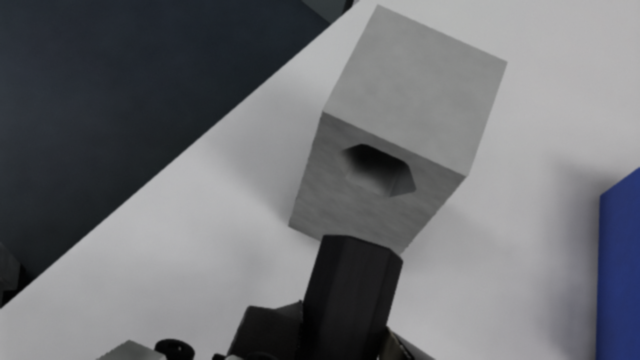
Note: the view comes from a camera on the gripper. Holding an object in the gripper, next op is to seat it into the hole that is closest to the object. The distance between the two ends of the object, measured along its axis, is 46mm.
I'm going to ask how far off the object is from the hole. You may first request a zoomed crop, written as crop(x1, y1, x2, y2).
crop(230, 30, 560, 360)
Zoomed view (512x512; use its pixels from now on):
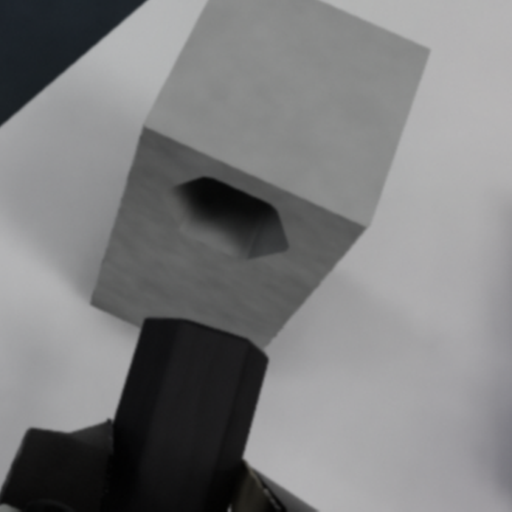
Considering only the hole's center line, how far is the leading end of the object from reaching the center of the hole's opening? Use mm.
18.6 mm
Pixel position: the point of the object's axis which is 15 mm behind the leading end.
[182, 421]
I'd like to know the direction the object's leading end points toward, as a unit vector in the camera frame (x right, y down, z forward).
[0.29, -0.93, 0.24]
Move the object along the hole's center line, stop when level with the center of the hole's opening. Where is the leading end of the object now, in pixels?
[244, 247]
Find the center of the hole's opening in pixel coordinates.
[225, 220]
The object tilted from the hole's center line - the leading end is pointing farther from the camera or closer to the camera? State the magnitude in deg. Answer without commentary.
15° closer
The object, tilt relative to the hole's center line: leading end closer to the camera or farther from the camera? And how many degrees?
15° closer
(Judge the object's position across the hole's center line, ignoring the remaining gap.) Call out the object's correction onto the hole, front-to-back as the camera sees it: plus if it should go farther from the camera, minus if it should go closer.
-6.1 mm
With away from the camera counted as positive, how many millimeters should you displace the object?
-6.1 mm
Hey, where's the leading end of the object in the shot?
[207, 335]
